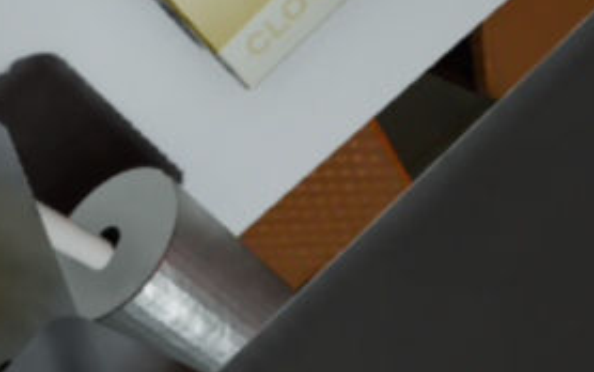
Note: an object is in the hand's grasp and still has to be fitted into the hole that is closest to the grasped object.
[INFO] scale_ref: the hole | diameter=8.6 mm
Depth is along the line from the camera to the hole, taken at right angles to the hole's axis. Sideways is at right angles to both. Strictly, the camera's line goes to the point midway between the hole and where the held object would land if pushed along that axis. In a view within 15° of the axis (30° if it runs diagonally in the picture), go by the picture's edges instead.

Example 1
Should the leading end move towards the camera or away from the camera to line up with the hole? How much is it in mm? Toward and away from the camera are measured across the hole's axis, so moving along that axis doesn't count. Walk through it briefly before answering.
Leading end at [103, 256], hole at [105, 242]
Gap along the axis ≈ 5.0 mm
Pushed straight in, it lands at [118, 267]
Its miss has a component of 24.9 px towards the camera
Scale that way ≈ 2.51 px/mm
Offset = 24.9 / 2.51 = 9.9 mm
Answer: 9.9 mm away

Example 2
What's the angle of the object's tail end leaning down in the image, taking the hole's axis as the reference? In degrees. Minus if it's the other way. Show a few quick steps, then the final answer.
Leading end at [103, 256]
10 mm back along its center line: [67, 236]
If it were straight, that would be at [70, 232]
The difference has a component of 5.4 px down in the image
At about 4.81 px/mm, that's 5.4 / 4.81 = 1.1 mm
Its tail end leans asin(1.1 / 10) = 6° that way, so its leading end points up in the image
Answer: 6

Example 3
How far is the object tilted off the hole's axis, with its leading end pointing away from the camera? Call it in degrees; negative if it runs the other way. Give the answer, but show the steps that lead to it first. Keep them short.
Leading end at [103, 256]
10 mm back along its center line: [67, 236]
If it were straight, that would be at [70, 232]
The difference has a component of 0.4 px away from the camera
At about 2.46 px/mm, that's 0.4 / 2.46 = 0.2 mm
Its tail end leans asin(0.2 / 10) = 1° that way, so its leading end points towards the camera
Answer: -1
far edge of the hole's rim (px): [97, 236]
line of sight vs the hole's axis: 57 degrees
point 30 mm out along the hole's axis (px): [9, 169]
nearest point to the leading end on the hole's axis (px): [91, 231]
